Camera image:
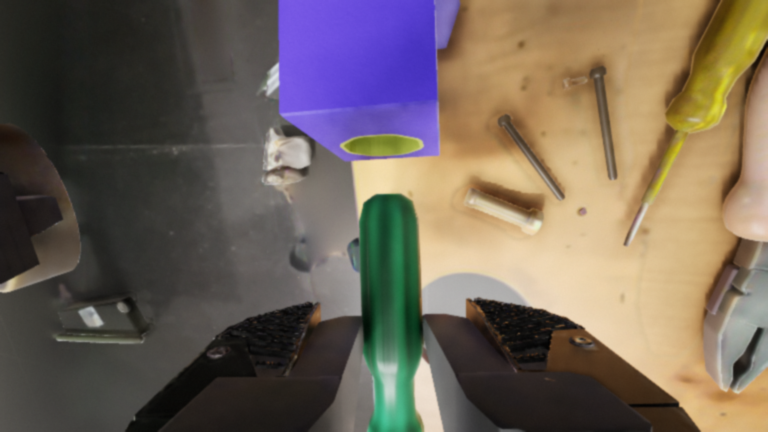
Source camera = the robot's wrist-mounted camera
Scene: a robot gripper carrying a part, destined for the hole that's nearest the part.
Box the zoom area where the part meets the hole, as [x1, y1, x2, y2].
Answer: [170, 52, 550, 432]
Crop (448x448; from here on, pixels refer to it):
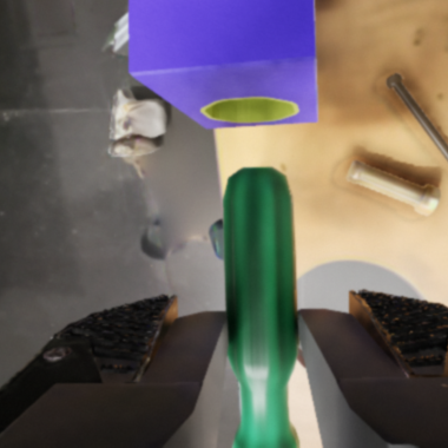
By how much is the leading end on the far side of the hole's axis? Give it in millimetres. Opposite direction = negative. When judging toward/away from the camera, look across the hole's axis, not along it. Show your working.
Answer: Leading end at (257, 167), hole at (250, 111)
Gap along the axis ≈ 16.3 mm
Pushed straight in, it lands at (256, 117)
Its miss has a component of 5.8 px farther from the camera
Scale that way ≈ 0.79 px/mm
Offset = 5.8 / 0.79 = 7.3 mm
So: 7.3
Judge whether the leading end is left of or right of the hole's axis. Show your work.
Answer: Leading end at (257, 167), hole at (250, 111)
Gap along the axis ≈ 16.3 mm
Pushed straight in, it lands at (256, 117)
Its miss has a component of 5.7 px right
Scale that way ≈ 3.16 px/mm
Offset = 5.7 / 3.16 = 1.8 mm
So: Right
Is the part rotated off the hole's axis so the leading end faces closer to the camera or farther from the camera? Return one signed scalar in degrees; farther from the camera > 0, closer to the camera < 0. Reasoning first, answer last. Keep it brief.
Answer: Leading end at (257, 167)
50 mm back along its center line: (261, 316)
If it were straight, that would be at (260, 323)
The difference has a component of 5.6 px farther from the camera
At about 0.84 px/mm, that's 5.6 / 0.84 = 6.7 mm
Its rear end leans asin(6.7 / 50) = 8° that way, so its leading end points closer to the camera
So: -8
